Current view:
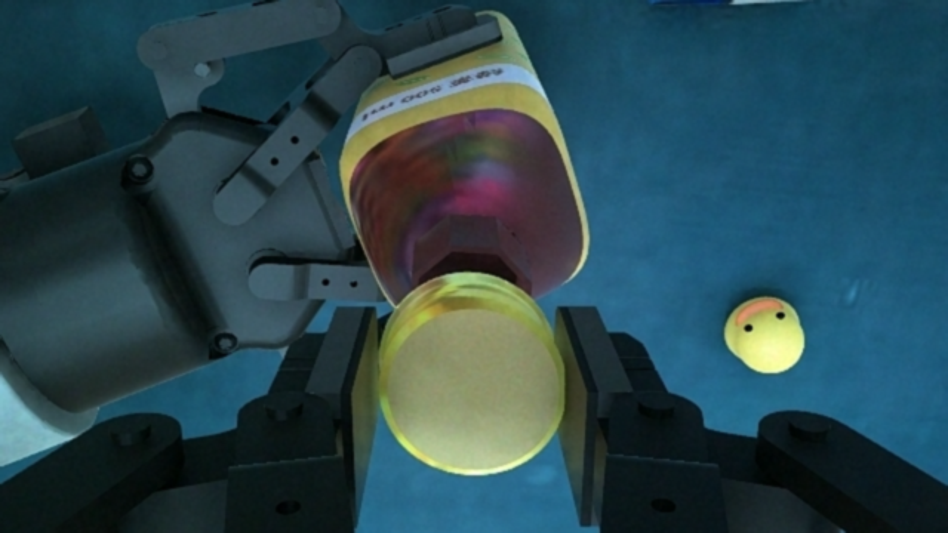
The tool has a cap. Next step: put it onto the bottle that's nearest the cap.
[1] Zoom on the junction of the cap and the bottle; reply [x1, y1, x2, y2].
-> [270, 163, 640, 533]
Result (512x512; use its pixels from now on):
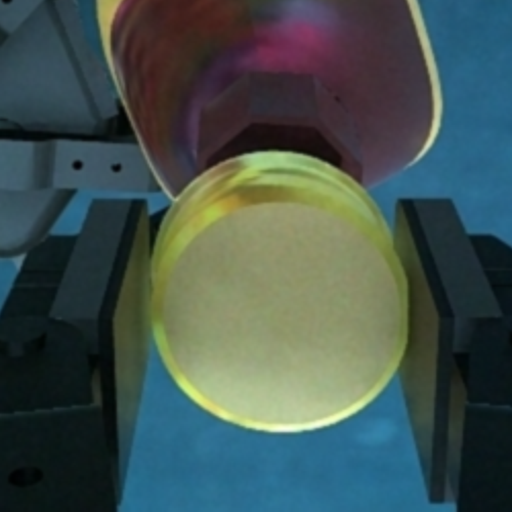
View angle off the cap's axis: 14 degrees
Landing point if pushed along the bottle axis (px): (270, 188)
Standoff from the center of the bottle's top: 24.8 mm
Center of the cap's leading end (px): (273, 268)
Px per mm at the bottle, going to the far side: 5.8
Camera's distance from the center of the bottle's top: 19.4 cm

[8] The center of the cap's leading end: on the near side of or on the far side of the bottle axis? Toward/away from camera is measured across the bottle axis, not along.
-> Near side

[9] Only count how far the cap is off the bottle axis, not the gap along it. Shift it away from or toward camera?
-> Away
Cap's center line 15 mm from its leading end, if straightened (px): (276, 327)
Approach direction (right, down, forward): [-0.03, -0.41, 0.91]
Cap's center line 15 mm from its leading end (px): (276, 297)

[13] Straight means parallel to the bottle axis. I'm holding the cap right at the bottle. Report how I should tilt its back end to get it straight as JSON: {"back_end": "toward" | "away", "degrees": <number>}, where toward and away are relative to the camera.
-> {"back_end": "away", "degrees": 15}

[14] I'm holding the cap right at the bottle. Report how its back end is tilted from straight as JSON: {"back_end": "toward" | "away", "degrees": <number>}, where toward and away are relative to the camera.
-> {"back_end": "toward", "degrees": 15}
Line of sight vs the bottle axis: 26 degrees
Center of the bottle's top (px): (277, 192)
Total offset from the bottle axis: 1.2 mm
